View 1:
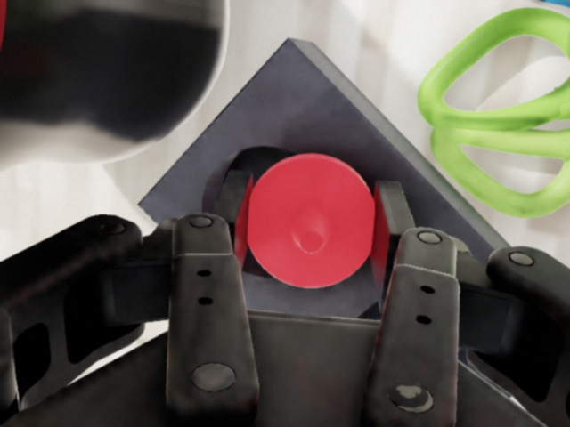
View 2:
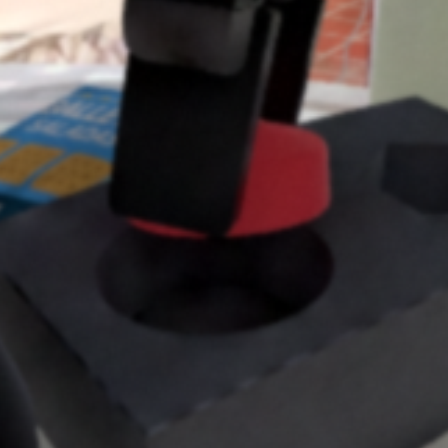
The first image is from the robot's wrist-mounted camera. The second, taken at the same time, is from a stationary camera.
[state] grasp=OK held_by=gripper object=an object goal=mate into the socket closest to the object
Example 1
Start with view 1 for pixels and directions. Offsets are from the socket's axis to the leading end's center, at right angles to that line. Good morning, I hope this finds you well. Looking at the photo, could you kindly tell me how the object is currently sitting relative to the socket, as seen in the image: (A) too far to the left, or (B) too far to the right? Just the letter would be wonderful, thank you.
B

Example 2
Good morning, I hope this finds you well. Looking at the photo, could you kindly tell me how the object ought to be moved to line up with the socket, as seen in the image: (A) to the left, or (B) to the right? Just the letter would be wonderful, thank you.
A

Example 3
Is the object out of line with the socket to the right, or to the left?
right

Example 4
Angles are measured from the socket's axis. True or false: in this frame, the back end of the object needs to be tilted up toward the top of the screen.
False

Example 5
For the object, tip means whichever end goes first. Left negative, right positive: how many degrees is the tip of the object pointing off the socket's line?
-10°

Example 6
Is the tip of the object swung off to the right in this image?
No.
